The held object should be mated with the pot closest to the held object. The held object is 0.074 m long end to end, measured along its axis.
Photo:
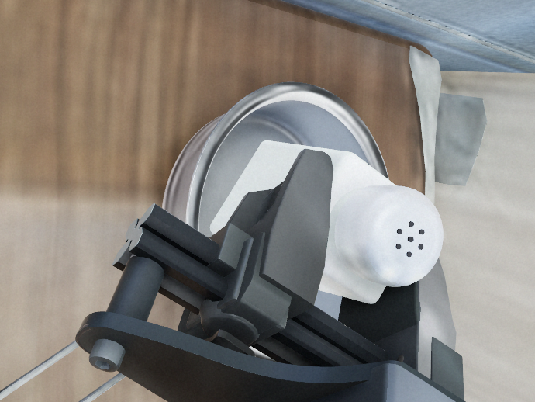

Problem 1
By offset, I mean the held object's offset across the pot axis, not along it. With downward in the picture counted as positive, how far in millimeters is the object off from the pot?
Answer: -3.8 mm
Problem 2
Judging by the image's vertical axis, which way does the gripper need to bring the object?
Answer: Down
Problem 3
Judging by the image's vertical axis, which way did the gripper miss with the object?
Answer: Up
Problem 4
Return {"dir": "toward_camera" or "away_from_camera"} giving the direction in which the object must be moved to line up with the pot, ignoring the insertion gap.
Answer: {"dir": "away_from_camera"}
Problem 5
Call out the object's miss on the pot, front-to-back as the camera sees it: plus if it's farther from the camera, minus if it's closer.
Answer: -24.0 mm
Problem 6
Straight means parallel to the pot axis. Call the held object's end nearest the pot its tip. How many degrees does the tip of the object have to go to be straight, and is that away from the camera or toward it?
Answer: 19.0°, toward the camera
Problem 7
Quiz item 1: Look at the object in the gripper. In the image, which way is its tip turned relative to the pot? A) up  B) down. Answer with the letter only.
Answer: A
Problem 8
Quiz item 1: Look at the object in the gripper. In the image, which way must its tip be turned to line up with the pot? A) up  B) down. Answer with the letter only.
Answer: B
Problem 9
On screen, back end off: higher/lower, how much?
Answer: Lower, 4.5°
